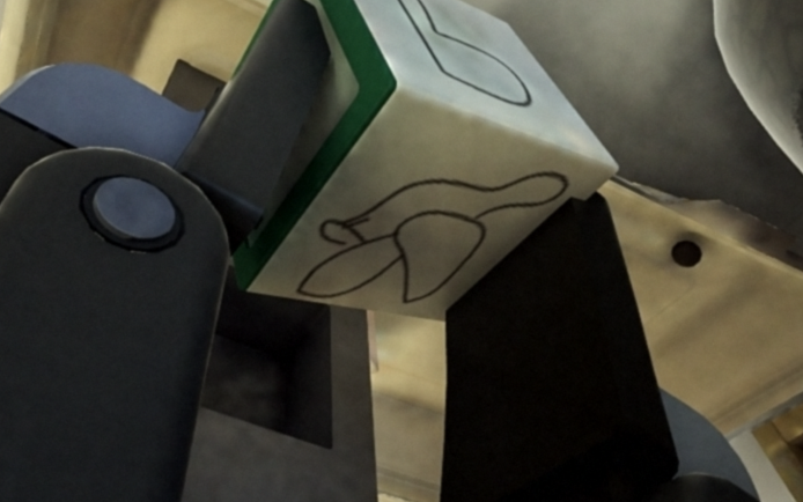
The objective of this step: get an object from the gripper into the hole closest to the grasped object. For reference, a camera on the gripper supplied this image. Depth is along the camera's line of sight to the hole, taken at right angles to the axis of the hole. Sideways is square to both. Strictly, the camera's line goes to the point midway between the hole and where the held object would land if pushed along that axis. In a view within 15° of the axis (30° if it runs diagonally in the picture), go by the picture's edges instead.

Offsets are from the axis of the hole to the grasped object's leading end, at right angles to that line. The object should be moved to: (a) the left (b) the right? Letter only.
a

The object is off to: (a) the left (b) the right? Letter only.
b

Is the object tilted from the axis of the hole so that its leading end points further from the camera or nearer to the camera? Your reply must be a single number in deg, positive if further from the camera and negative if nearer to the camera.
+2

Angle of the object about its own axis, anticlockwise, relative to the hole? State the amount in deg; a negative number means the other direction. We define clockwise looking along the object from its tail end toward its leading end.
+18

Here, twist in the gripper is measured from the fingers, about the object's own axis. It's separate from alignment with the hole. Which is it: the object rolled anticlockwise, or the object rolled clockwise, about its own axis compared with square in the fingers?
anticlockwise

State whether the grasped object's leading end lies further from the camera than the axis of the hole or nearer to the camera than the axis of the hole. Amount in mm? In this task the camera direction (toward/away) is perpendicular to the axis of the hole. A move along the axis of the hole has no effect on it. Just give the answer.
0.3 mm further

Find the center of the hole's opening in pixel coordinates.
(241, 336)

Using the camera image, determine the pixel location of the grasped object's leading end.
(325, 223)

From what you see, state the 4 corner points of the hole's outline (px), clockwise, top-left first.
(163, 238), (332, 305), (332, 450), (118, 379)

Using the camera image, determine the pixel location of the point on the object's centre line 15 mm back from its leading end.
(386, 142)

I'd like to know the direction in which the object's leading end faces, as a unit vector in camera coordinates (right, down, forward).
[-0.48, 0.64, 0.60]

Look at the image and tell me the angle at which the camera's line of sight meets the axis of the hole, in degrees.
45

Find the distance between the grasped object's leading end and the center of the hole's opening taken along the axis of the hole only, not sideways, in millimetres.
26.2

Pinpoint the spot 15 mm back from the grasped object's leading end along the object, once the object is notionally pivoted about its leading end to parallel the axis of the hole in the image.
(383, 138)
